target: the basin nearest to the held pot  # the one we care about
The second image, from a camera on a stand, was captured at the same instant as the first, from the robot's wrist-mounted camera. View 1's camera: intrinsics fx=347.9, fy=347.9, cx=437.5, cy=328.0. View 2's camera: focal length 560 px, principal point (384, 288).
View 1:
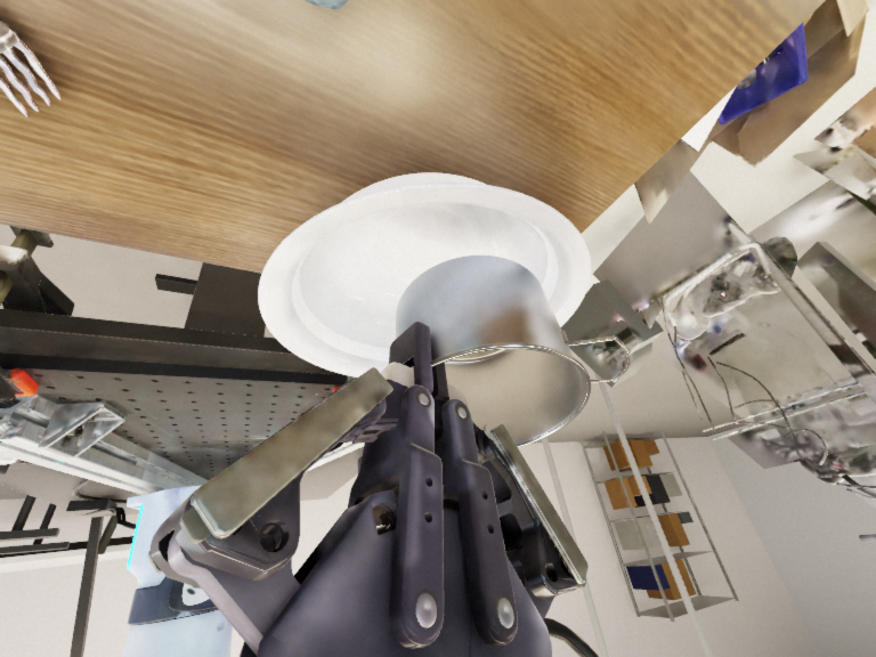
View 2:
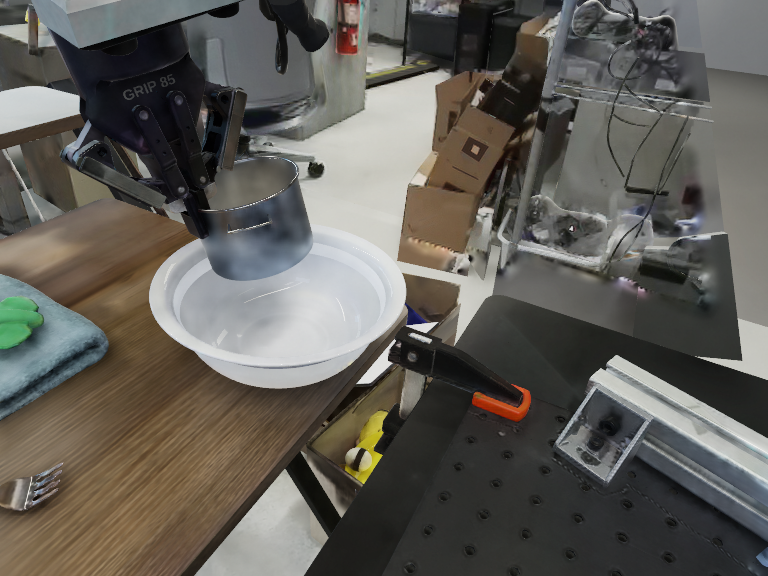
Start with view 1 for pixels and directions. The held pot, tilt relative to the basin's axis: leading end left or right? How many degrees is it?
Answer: Right, 1 degree
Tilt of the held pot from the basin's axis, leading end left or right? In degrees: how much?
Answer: Right, 1 degree
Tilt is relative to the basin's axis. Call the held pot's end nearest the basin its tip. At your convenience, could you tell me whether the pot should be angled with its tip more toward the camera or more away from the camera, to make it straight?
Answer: Toward
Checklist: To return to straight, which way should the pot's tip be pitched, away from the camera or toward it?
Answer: The tip should be pitched 13° toward the camera.
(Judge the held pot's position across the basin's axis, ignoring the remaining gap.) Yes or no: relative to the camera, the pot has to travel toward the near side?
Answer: No
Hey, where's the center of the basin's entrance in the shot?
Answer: (428, 320)
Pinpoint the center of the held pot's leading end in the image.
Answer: (469, 316)
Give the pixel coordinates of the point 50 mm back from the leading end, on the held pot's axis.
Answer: (483, 383)
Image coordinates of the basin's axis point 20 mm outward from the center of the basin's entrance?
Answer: (431, 345)
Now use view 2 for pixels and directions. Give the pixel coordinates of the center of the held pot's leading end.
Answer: (263, 250)
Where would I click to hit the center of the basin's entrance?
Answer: (284, 282)
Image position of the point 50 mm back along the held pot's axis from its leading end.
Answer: (246, 199)
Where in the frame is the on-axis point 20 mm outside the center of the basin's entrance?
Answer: (284, 262)
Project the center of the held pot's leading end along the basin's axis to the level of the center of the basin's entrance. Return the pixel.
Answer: (263, 265)
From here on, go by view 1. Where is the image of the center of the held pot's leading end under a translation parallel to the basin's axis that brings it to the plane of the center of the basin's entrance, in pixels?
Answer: (466, 297)
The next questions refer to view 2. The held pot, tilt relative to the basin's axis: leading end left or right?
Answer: Right
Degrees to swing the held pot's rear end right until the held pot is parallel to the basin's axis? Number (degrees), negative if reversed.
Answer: 13
